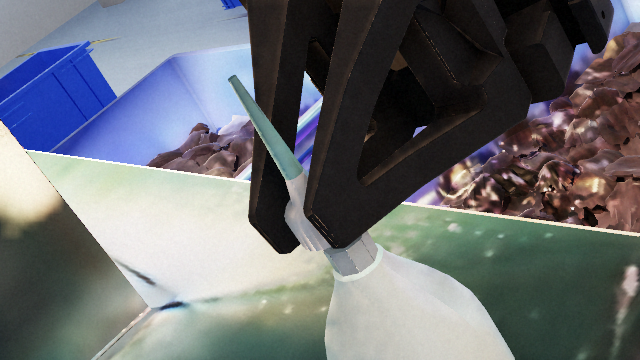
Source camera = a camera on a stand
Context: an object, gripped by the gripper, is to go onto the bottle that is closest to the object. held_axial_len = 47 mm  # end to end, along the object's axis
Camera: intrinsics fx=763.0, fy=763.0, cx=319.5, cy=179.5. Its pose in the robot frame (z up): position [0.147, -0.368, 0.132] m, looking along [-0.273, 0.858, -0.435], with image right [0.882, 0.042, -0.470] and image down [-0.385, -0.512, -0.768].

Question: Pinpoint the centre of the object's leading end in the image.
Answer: (330, 230)
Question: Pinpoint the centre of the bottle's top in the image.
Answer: (343, 237)
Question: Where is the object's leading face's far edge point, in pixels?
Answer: (322, 217)
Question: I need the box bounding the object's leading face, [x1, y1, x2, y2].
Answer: [302, 208, 359, 252]
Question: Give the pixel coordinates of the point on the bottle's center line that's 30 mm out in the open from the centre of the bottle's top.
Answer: (284, 143)
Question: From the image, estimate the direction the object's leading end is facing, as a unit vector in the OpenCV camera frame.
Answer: [0.48, 0.76, 0.43]
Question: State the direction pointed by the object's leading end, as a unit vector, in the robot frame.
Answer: [0.02, 0.00, -1.00]
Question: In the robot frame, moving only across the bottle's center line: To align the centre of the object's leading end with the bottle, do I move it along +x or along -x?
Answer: +x
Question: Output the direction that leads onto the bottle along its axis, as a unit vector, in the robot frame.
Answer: [0.00, 0.00, -1.00]
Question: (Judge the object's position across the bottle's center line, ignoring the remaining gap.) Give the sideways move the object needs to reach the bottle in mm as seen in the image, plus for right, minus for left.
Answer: +1.6 mm
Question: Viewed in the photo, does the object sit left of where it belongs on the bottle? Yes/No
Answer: Yes
